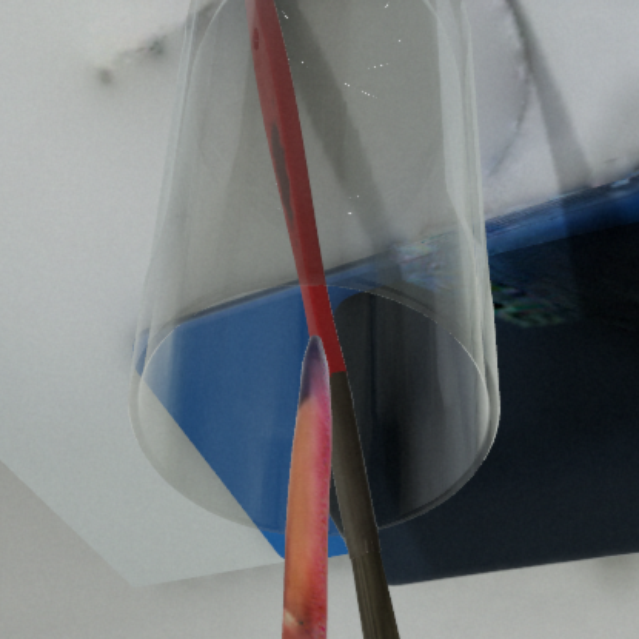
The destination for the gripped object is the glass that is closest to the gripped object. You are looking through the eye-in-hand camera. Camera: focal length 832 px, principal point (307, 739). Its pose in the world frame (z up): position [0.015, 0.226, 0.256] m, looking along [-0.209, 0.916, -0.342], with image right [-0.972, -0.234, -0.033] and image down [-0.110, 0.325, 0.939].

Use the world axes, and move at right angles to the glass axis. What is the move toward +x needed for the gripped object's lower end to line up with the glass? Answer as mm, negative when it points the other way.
-6.1
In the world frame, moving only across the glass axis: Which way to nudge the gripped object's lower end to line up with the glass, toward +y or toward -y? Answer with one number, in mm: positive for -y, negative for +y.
-27.0
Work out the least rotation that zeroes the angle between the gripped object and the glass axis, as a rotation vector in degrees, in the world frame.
[-5, -1, 0]
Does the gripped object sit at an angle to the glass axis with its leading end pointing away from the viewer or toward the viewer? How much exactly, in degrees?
5° away
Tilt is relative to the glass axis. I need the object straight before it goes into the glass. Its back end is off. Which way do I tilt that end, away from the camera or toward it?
Away from the camera.
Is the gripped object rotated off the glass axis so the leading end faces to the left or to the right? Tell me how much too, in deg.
0°
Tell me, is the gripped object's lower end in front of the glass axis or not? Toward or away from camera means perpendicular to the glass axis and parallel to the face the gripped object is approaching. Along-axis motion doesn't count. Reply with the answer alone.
Yes
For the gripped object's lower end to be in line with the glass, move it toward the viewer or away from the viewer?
Away
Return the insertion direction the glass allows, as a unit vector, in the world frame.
[0.00, 0.00, -1.00]
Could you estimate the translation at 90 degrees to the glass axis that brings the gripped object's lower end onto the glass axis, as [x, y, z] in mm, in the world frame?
[-6.1, 27.0, 0.0]
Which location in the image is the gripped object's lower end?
(315, 338)
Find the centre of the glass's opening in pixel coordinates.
(312, 433)
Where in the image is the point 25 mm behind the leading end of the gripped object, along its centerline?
(311, 434)
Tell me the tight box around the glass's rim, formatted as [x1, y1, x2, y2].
[138, 286, 486, 532]
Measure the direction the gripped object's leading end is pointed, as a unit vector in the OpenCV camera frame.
[0.03, -0.91, 0.42]
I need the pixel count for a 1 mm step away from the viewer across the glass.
3.0
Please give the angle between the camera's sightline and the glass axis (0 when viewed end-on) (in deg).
50
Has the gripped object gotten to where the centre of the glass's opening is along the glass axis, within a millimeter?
Yes
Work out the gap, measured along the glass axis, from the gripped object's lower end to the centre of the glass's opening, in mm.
0.3
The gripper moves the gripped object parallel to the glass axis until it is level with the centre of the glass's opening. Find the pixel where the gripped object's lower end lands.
(315, 336)
